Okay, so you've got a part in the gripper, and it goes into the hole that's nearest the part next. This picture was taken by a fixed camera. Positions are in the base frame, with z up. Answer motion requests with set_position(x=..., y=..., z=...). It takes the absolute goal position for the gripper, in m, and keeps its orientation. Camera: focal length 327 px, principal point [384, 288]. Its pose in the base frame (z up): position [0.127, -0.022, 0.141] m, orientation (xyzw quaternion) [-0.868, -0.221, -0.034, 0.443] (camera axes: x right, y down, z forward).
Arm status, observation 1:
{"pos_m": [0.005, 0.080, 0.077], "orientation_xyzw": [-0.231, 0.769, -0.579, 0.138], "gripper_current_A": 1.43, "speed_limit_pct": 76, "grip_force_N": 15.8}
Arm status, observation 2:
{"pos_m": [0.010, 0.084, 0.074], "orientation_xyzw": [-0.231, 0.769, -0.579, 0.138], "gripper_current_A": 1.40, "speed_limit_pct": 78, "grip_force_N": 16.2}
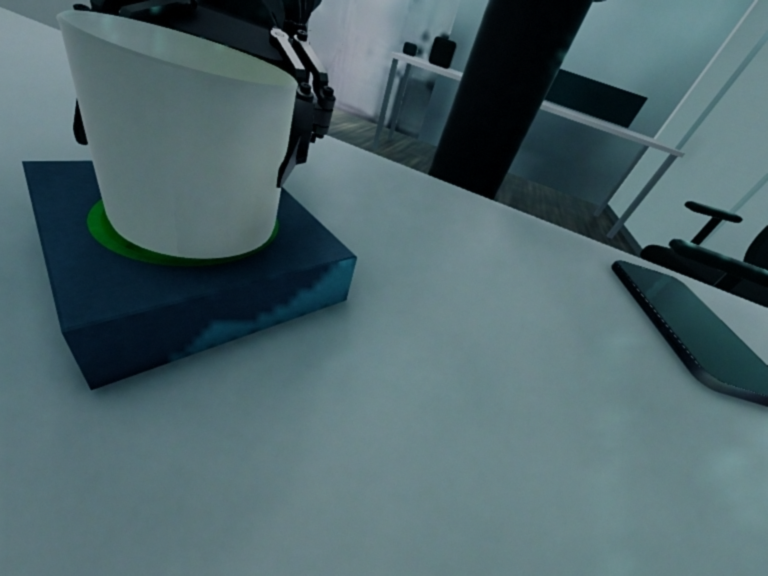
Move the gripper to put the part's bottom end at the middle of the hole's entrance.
set_position(x=0.003, y=0.087, z=0.072)

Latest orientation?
[-0.231, 0.769, -0.579, 0.138]

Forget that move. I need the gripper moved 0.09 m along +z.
set_position(x=0.010, y=0.084, z=0.164)

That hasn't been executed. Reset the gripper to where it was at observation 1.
set_position(x=0.005, y=0.080, z=0.077)
